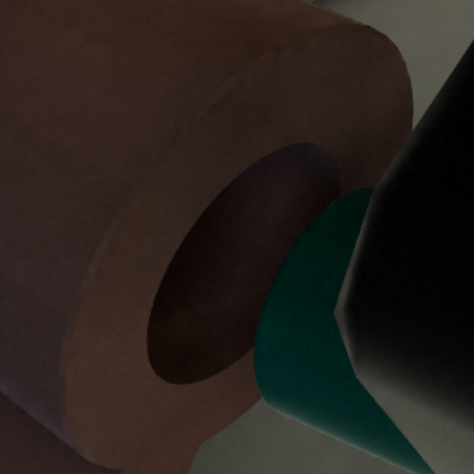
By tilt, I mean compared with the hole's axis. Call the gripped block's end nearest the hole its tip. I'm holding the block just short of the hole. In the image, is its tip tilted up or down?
Down
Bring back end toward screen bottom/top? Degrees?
Toward screen bottom, 9°
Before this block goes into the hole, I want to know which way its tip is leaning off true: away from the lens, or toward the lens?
Away from the lens
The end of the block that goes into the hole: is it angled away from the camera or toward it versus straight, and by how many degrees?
Away from the camera, 5°
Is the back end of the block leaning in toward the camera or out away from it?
toward
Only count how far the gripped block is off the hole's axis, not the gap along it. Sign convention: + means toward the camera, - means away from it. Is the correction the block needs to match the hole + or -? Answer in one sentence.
The correction is +.
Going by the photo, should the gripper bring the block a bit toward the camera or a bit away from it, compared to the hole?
A bit toward the camera, 8.1 mm.
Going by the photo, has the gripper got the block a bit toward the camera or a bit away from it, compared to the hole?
A bit away from the camera, 8.1 mm.
